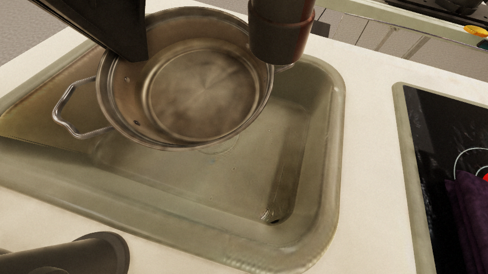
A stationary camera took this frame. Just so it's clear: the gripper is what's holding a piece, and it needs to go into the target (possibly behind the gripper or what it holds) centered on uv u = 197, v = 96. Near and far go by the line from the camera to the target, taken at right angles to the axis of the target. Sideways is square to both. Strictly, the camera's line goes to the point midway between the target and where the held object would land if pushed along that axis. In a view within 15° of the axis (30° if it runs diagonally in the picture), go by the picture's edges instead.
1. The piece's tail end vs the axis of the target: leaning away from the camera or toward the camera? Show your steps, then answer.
If it were straight, the piece would be seen about 41° from end-on
It's seen about 32° from end-on
Its tail end leans 41 - 32 = 9° toward the camera, so its bottom points away from the camera
=> toward

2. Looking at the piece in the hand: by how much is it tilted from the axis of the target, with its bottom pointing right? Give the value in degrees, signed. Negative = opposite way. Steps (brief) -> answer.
Bottom at [205, 90]
20 mm back along its center line: [197, 75]
If it were straight, that would be at [198, 71]
The difference has a component of 2.2 px left
At about 1.59 px/mm, that's 2.2 / 1.59 = 1.4 mm
Its tail end leans asin(1.4 / 20) = 4° that way, so its bottom points right
=> 4

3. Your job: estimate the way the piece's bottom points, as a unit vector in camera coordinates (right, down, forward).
[-0.14, 0.32, 0.94]

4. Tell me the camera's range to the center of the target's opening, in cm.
14.5 cm

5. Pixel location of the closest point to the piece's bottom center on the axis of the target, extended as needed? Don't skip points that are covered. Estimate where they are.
[194, 91]

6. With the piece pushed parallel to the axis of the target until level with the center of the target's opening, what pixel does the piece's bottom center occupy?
[208, 96]
